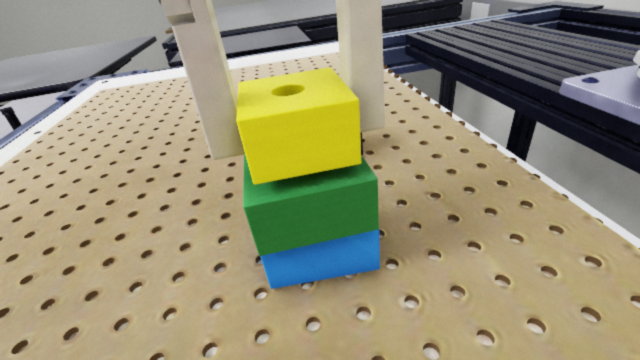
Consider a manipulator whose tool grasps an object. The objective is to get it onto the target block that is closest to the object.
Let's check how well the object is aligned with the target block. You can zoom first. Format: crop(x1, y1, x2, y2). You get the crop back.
crop(200, 60, 420, 280)
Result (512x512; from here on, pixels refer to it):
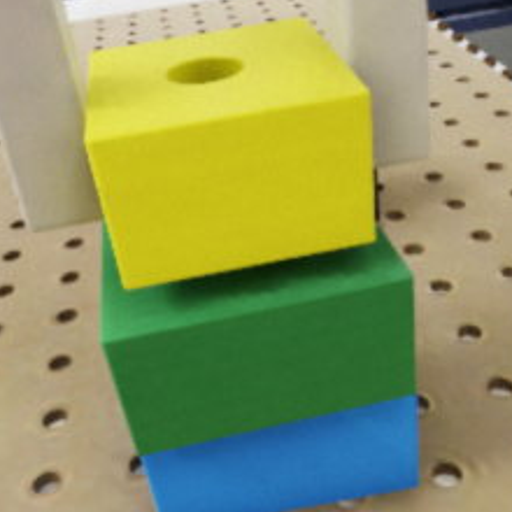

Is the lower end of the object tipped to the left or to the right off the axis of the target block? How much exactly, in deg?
1° left

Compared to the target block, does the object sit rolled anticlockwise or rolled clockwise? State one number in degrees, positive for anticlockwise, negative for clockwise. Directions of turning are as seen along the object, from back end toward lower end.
+1

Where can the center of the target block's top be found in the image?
(236, 230)

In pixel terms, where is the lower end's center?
(234, 204)

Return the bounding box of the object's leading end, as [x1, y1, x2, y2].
[119, 138, 379, 292]

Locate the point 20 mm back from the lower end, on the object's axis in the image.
(220, 116)

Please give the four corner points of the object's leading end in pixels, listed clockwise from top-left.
(119, 174), (315, 138), (379, 241), (124, 292)

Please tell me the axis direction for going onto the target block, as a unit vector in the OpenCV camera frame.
[0.12, 0.82, 0.56]

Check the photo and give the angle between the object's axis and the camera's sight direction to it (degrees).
62

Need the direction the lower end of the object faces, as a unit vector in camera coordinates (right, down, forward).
[0.10, 0.82, 0.56]

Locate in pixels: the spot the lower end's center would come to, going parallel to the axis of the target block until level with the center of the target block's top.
(238, 229)

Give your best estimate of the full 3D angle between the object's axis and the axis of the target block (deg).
1
